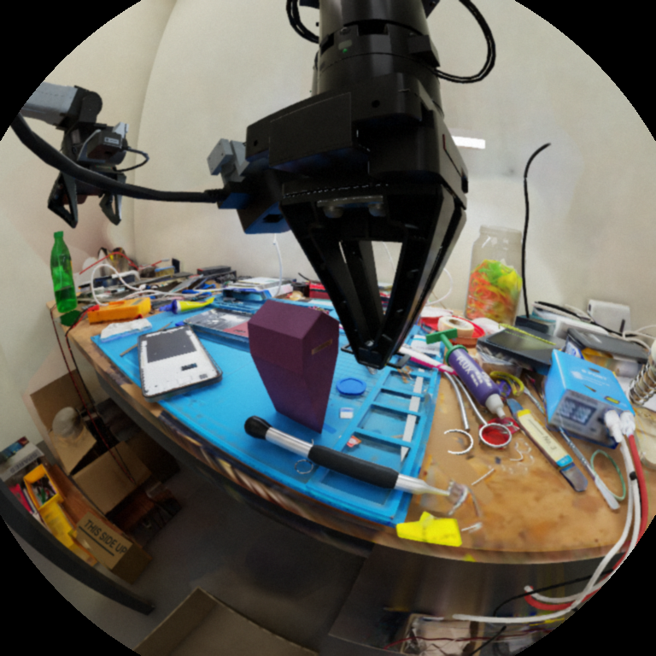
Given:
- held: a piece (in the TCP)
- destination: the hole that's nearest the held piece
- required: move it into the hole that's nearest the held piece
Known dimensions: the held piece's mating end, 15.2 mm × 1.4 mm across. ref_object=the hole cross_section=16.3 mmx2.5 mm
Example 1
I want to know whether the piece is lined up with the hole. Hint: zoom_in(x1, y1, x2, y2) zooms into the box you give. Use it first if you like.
zoom_in(280, 240, 450, 410)
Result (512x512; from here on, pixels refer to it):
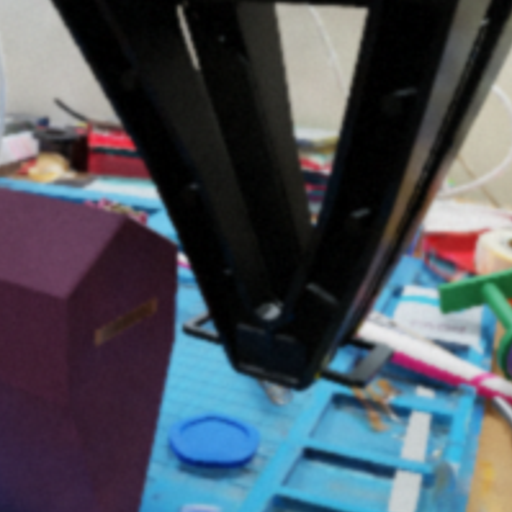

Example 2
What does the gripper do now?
Shift the piece 4.5 mm toward the bottom of the picture. Then guide it straight in.
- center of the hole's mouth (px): (127, 320)
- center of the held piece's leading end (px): (201, 316)
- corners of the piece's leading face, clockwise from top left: (180, 325), (222, 300), (221, 307), (179, 332)
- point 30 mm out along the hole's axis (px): (277, 365)
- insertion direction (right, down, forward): [-0.83, -0.21, 0.52]
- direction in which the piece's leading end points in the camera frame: [-0.82, -0.22, 0.53]
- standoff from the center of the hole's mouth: 14.0 mm
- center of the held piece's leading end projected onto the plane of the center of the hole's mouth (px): (135, 297)
